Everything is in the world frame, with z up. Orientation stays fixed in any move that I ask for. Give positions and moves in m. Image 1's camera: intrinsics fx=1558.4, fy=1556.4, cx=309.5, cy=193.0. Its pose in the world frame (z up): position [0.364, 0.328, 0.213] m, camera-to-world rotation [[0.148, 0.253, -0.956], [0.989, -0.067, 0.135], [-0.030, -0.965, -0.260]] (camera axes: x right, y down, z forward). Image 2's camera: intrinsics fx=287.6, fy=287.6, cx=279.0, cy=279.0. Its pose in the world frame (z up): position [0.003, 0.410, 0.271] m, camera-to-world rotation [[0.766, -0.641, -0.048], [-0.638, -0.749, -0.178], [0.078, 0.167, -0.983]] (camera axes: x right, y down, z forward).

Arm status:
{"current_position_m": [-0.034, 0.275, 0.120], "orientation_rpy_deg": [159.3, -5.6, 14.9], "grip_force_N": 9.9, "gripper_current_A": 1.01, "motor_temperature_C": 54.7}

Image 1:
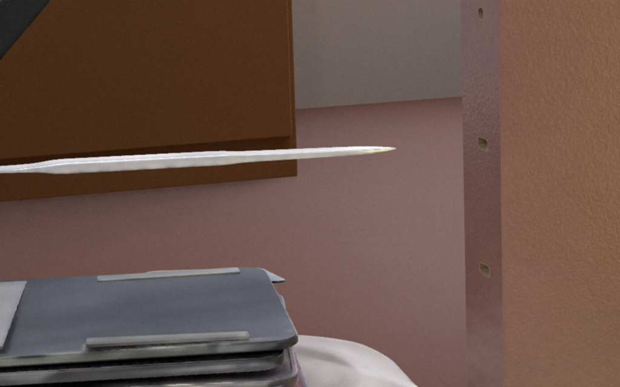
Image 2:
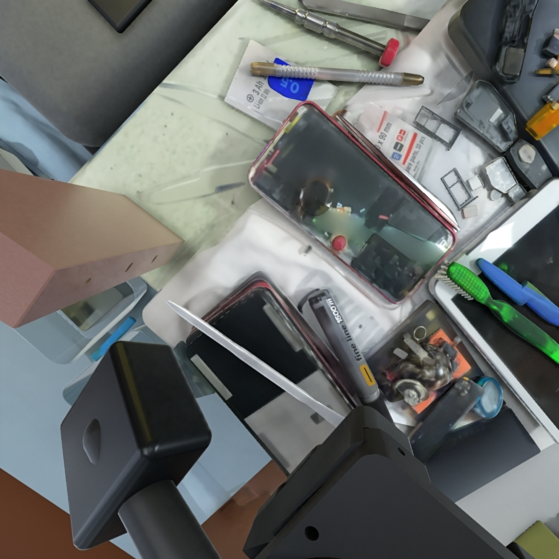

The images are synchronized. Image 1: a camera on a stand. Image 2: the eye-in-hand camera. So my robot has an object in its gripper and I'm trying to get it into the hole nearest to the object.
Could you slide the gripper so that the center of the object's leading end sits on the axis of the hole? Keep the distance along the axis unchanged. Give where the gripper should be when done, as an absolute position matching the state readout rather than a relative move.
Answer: [-0.031, 0.276, 0.119]
